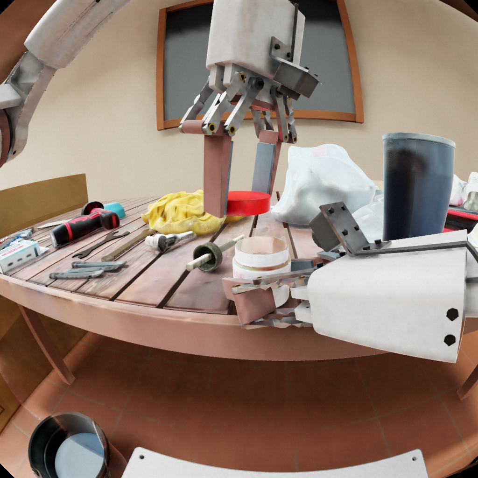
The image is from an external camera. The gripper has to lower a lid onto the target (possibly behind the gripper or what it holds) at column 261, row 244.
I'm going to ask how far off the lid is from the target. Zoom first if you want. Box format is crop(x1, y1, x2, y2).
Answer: crop(170, 150, 320, 300)
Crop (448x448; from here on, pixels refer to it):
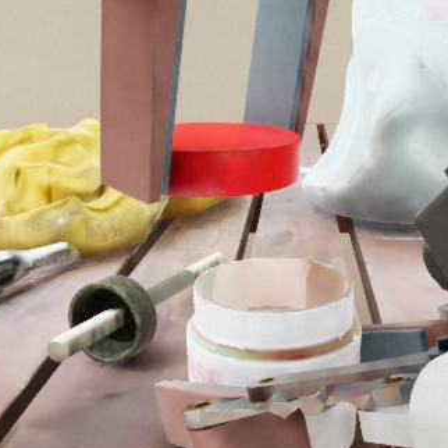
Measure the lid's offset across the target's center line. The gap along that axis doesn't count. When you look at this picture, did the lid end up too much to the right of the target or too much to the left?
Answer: left
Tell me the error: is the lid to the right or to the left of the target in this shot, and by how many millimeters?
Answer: To the left, 19.1 millimeters
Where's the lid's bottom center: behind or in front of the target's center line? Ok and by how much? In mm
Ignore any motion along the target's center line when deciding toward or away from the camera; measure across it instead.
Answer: 2.8 mm behind
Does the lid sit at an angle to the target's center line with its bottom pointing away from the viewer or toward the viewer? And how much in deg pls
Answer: 2 degrees away
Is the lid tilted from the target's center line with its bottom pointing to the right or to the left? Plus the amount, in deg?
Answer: 2 degrees left
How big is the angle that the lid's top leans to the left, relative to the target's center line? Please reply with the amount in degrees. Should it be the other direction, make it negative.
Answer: -2
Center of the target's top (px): (273, 281)
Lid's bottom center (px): (208, 174)
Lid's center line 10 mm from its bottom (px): (208, 142)
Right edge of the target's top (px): (352, 279)
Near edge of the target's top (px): (277, 312)
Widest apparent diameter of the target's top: 159 px
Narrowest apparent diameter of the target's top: 56 px
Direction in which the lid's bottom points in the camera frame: [0.01, 0.94, 0.35]
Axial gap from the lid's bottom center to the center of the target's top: 34.5 mm
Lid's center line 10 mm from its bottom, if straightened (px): (207, 142)
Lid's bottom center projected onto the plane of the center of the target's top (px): (213, 280)
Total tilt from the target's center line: 3 degrees
